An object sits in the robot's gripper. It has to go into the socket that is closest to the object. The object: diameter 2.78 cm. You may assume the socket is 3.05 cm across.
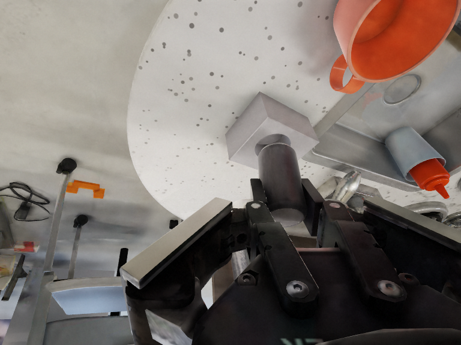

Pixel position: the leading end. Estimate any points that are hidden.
(276, 154)

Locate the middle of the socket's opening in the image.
(272, 147)

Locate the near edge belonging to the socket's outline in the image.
(268, 135)

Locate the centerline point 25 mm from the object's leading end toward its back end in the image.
(279, 180)

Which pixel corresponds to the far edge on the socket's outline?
(276, 158)

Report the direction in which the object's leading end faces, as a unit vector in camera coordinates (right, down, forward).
[0.03, -0.75, 0.66]

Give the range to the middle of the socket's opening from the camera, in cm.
21.2 cm

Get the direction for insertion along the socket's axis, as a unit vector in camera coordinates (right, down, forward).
[-0.12, -0.78, 0.62]

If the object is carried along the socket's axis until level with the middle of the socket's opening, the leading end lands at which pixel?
(270, 134)

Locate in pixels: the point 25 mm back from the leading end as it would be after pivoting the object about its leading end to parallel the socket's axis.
(284, 181)

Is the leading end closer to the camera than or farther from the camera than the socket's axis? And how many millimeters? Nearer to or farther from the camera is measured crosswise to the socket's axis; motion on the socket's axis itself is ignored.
15.0 mm closer

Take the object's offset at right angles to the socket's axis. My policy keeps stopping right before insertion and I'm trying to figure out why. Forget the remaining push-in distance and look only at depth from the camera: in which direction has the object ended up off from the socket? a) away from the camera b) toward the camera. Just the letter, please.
b

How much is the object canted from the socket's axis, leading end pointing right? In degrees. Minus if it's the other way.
+7

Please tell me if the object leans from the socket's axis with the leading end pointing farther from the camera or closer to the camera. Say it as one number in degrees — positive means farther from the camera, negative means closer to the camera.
+6

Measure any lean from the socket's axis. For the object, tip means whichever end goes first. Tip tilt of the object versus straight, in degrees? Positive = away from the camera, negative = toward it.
+6°

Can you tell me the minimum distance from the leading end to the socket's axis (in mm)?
15.0
